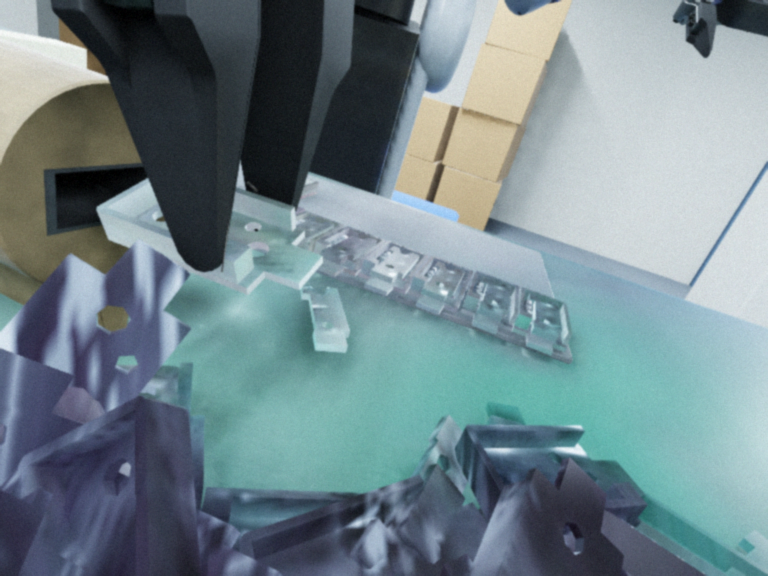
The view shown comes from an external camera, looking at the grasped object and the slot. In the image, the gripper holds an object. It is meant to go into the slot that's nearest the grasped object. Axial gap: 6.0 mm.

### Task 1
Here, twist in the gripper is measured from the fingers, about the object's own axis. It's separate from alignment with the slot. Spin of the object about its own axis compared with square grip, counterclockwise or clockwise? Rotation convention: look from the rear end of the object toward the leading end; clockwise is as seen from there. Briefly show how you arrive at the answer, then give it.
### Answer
Across its leading end, its midline runs from (134, 185) to (144, 213)
Square in the fingers, that would run from (139, 183) to (139, 215)
So it's rolled about 20° counterclockwise
Answer: Counterclockwise
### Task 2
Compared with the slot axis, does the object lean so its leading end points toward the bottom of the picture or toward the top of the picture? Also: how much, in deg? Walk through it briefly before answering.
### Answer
Leading end at (139, 199)
30 mm back along its center line: (272, 248)
If it were straight, that would be at (269, 255)
The difference has a component of 7.6 px toward the top of the picture
At about 5.6 px/mm, that's 7.6 / 5.6 = 1.4 mm
Its rear end leans asin(1.4 / 30) = 3° that way, so its leading end points toward the bottom of the picture
Answer: Down, 3°
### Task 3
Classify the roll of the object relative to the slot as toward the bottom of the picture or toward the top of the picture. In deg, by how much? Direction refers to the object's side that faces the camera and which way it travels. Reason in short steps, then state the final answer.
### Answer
Across its leading end, its midline runs from (134, 185) to (144, 213)
Matched to the slot, that would run from (139, 183) to (139, 215)
So it's rolled about 20° toward the bottom of the picture
Answer: Down, 20°
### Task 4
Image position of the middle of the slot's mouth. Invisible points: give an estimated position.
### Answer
(113, 194)
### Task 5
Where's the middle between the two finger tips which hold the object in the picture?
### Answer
(242, 255)
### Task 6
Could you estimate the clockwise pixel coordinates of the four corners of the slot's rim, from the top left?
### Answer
(54, 173), (160, 165), (158, 210), (57, 229)
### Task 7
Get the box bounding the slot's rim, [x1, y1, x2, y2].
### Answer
[54, 165, 160, 229]
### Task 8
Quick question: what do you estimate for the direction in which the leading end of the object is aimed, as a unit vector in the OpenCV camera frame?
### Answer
[-0.92, -0.33, 0.22]
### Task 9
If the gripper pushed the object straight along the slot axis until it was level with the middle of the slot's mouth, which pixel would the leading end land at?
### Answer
(116, 189)
